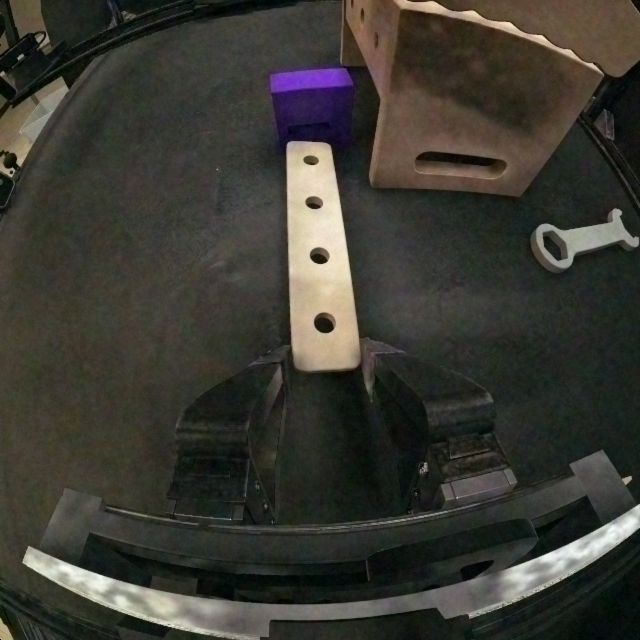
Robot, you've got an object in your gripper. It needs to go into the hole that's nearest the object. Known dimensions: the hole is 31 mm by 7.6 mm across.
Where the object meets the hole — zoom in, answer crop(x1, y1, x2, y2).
crop(200, 80, 400, 280)
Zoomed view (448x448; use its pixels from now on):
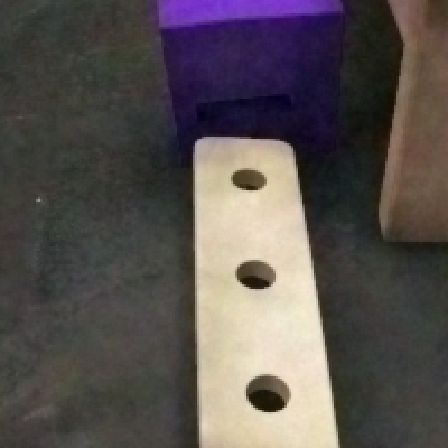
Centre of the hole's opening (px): (244, 107)
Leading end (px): (242, 144)
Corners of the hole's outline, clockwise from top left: (194, 104), (293, 93), (293, 111), (196, 122)
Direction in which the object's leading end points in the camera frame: [-0.07, -0.93, 0.35]
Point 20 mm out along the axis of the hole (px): (252, 145)
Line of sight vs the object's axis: 37°
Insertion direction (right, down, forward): [-0.14, -0.94, 0.30]
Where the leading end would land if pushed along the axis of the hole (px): (236, 115)

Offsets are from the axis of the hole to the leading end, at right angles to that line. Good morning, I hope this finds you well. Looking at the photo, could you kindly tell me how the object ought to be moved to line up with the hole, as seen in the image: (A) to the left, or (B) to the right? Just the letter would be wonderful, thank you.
B

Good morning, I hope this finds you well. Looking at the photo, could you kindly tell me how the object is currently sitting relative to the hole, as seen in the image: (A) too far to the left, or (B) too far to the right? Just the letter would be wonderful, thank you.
A

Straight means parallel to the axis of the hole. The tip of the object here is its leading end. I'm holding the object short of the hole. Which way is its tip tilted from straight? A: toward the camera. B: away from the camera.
B

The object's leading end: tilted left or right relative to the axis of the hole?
Right

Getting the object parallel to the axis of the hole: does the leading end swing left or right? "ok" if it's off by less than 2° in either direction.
Left

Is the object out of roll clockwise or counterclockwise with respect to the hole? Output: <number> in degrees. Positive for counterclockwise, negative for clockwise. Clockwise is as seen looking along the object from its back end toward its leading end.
-8

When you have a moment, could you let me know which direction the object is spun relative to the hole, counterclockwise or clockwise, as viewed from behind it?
Clockwise

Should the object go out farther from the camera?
No
